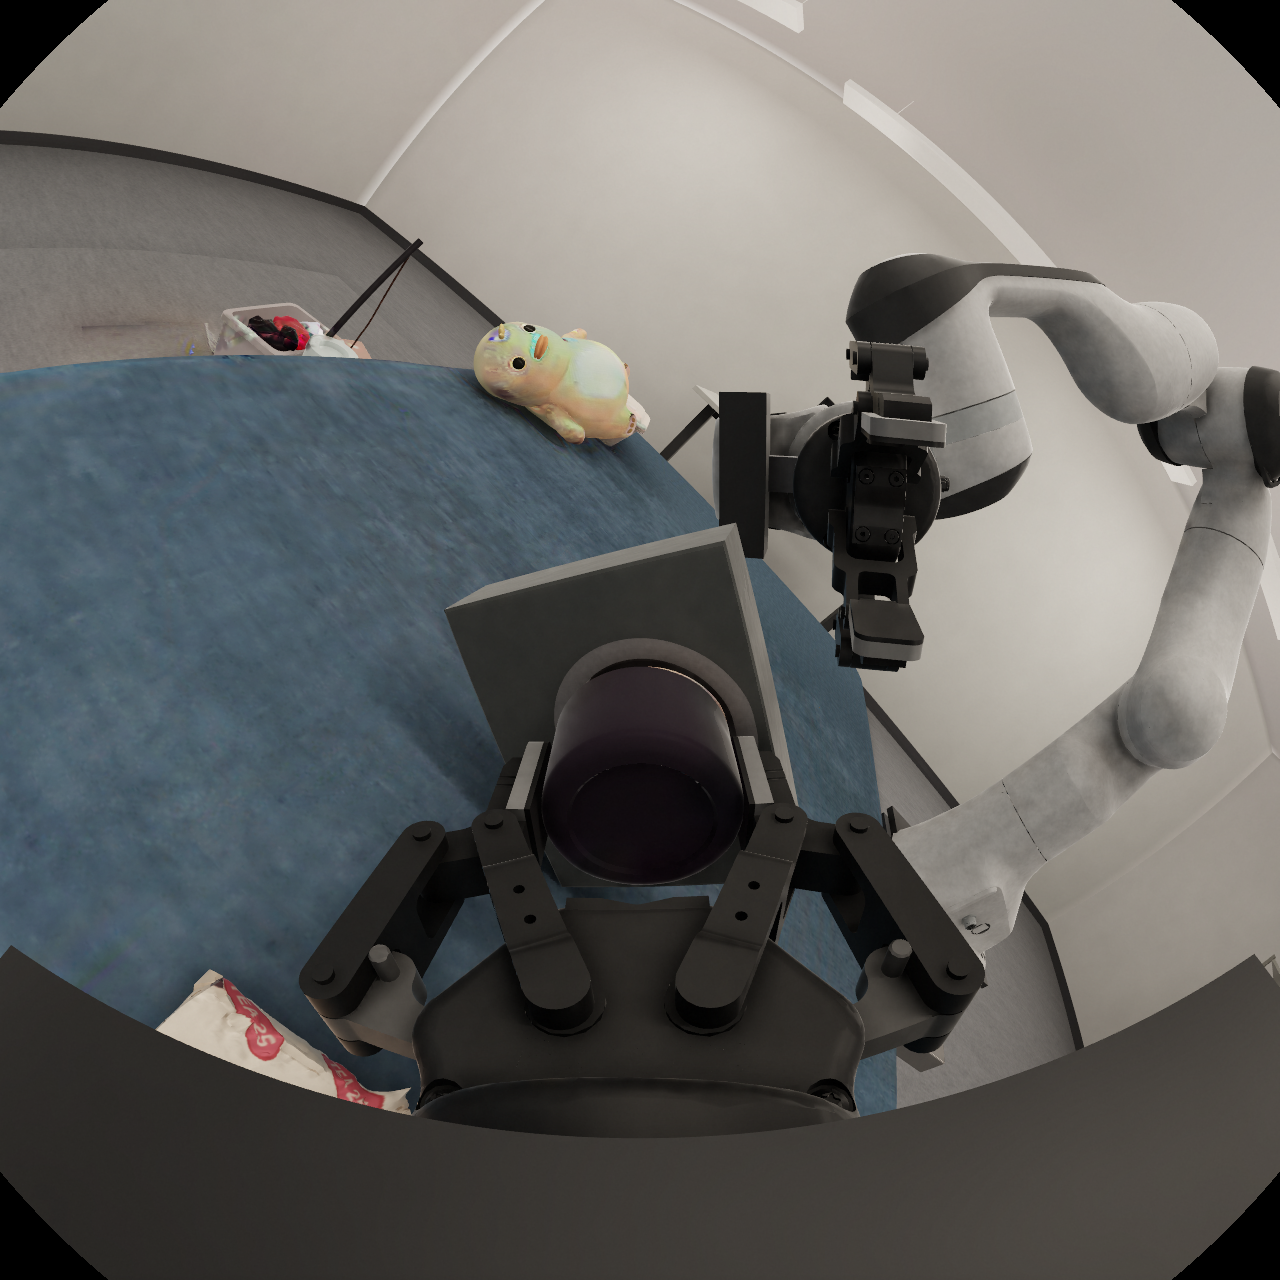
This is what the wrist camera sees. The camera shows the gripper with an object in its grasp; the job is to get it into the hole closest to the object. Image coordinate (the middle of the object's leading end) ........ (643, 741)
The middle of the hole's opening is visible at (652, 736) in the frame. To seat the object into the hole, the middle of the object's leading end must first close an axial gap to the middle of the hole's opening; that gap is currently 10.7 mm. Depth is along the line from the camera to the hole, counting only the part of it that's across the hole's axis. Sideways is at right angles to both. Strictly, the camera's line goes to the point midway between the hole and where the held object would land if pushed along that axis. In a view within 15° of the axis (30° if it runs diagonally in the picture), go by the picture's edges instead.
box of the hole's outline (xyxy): [573, 659, 737, 804]
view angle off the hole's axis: 34°
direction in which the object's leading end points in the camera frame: [0.01, -0.38, 0.93]
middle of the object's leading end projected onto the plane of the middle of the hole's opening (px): (651, 726)
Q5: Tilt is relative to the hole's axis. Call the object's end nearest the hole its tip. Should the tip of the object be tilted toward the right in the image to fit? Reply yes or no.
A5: yes
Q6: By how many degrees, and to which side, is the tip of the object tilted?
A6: 14° to the left
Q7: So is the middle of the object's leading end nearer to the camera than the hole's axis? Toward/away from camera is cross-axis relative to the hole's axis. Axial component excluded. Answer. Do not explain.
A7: yes
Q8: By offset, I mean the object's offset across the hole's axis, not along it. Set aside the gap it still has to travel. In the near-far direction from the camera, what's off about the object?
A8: It's too near the camera.
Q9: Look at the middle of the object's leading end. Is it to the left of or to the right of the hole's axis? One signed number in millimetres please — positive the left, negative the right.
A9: 2.0
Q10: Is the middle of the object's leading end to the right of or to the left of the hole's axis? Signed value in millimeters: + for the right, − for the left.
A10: -2.0
